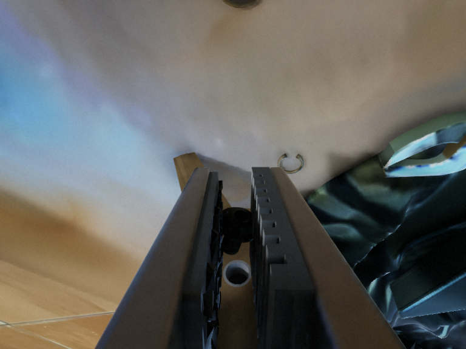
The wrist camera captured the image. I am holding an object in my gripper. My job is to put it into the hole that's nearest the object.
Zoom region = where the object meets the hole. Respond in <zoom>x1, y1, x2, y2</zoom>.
<zoom>180, 190, 310, 320</zoom>
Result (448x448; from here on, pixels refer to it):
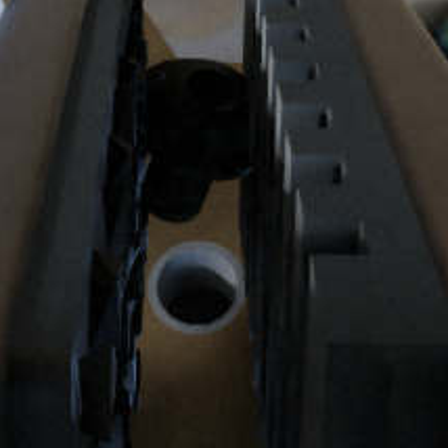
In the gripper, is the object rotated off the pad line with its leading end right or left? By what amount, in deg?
14° left
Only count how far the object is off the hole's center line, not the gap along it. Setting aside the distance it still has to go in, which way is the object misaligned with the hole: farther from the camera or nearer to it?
Nearer
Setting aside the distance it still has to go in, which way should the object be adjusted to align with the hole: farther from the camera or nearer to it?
Farther
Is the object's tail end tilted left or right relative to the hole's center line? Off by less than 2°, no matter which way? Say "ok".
right
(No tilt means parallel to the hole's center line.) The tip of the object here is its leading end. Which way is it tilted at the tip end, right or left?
left
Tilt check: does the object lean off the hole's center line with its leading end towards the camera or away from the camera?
towards
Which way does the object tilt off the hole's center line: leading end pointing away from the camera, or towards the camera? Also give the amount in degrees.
5° towards
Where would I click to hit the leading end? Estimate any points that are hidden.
[169, 199]
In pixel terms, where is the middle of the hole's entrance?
[197, 285]
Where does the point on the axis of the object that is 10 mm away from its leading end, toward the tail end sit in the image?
[207, 104]
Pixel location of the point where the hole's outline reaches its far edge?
[192, 248]
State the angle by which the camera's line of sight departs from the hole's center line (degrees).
28
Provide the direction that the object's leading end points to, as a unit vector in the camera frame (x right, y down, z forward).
[-0.25, 0.78, 0.58]
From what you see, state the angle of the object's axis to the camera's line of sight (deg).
41
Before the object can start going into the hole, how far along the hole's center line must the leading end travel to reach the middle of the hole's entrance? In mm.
16 mm
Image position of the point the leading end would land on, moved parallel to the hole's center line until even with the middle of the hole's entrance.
[183, 306]
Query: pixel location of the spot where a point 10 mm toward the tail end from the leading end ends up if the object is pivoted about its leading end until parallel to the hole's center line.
[159, 113]
